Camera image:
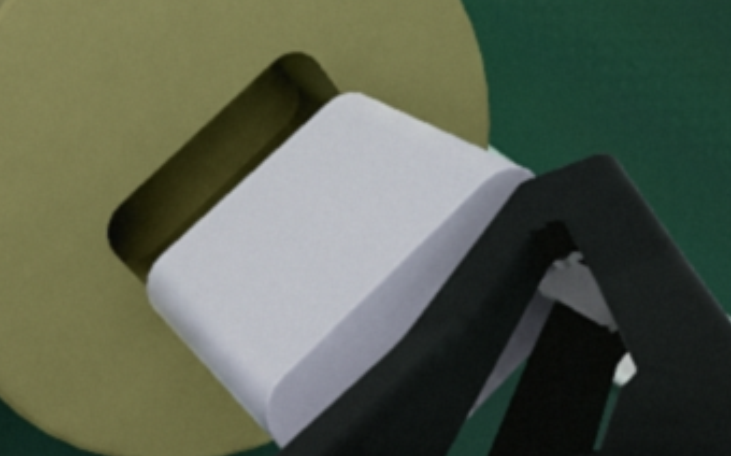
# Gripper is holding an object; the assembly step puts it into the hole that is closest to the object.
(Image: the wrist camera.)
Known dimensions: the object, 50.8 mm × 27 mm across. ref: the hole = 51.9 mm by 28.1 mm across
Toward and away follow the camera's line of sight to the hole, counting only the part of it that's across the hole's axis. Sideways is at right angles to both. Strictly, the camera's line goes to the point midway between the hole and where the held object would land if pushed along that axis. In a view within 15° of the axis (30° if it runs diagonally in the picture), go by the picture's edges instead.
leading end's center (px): (291, 232)
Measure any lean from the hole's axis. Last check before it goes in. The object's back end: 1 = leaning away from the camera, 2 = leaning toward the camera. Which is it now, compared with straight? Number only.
2
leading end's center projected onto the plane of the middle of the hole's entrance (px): (223, 181)
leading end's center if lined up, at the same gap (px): (308, 231)
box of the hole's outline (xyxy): [92, 37, 373, 325]
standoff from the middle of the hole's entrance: 27.7 mm
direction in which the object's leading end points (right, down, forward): [-0.45, -0.18, 0.88]
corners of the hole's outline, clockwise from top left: (92, 229), (299, 37), (373, 138), (181, 325)
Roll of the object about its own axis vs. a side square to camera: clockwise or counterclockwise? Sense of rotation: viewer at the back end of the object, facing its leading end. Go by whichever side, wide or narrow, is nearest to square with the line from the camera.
clockwise
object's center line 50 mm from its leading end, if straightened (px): (453, 353)
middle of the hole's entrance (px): (240, 181)
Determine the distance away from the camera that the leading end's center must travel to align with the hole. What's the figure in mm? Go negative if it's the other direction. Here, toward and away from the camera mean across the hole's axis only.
3.0
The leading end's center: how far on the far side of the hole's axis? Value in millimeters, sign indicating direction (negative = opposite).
-3.0
